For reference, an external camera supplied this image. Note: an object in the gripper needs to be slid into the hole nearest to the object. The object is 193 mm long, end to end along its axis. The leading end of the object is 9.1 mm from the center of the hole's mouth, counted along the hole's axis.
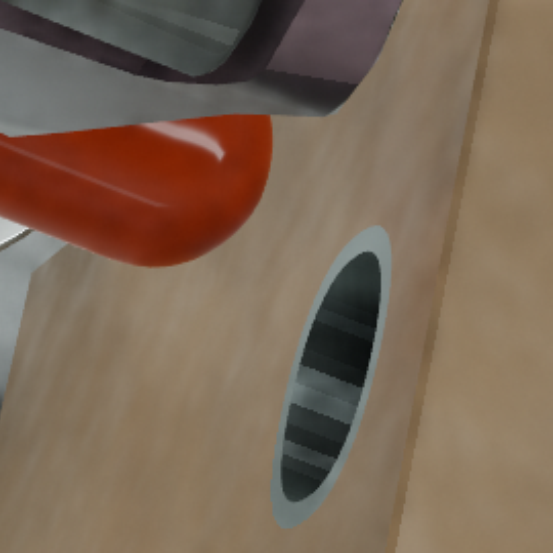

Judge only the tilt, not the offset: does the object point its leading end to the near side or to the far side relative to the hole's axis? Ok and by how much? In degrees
Near side, 0.4 deg
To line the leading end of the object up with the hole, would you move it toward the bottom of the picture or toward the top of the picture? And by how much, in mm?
Down, 11 mm
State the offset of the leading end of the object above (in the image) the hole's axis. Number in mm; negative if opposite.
11
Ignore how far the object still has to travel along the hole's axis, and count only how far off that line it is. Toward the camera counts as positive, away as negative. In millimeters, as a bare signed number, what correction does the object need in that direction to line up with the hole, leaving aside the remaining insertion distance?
3
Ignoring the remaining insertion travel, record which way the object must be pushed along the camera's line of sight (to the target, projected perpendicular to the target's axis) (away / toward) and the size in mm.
Toward, 3 mm
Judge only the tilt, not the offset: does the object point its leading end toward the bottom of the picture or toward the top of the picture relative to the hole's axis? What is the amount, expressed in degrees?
Up, 0.4 deg
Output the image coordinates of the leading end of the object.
(260, 183)
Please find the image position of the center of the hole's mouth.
(330, 376)
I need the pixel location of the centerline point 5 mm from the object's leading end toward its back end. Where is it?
(197, 158)
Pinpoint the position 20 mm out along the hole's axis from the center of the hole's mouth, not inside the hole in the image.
(78, 278)
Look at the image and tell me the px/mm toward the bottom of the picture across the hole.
14.2
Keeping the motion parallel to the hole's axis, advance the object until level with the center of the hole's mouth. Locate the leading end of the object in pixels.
(373, 228)
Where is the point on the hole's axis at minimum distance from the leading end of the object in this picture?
(217, 332)
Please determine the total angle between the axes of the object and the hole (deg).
0.6 deg
